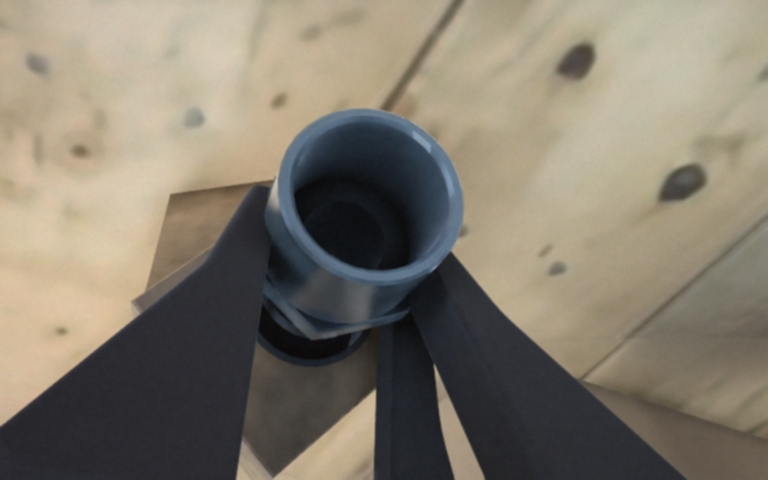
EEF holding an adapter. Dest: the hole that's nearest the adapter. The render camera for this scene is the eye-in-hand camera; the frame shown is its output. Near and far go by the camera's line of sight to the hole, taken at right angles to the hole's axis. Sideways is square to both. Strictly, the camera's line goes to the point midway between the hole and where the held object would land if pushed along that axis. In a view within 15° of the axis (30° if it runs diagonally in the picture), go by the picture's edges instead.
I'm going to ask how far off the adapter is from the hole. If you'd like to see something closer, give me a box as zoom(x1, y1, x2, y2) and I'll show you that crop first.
zoom(100, 130, 430, 460)
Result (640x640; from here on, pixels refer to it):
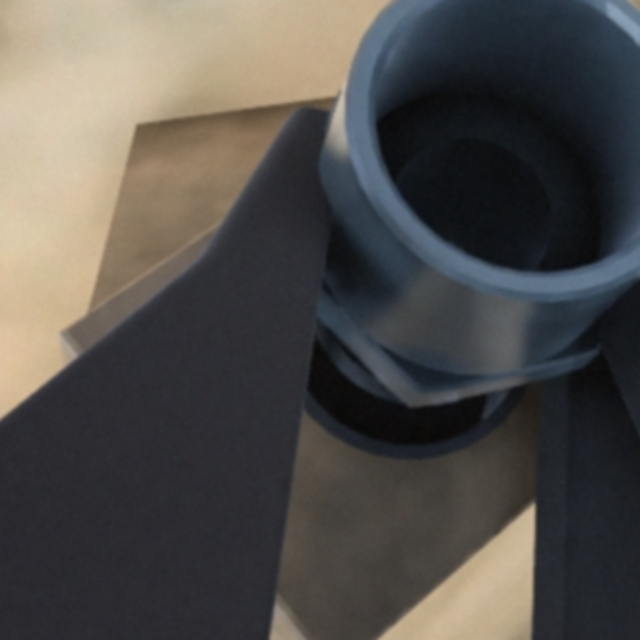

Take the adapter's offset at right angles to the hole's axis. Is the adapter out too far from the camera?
Yes

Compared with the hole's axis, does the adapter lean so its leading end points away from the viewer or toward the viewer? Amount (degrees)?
Away, 1 degree

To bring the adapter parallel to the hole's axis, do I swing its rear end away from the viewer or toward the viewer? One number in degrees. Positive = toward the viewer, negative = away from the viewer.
-1

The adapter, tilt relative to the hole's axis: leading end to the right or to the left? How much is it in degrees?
Left, 1 degree

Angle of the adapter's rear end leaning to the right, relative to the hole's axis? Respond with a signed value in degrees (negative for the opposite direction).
1
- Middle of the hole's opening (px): (407, 327)
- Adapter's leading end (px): (418, 298)
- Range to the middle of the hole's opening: 14.8 cm
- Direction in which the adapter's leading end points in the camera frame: [-0.26, 0.34, 0.90]
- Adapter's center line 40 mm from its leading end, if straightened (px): (516, 119)
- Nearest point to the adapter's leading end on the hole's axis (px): (413, 317)
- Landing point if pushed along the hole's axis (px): (412, 309)
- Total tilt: 2 degrees
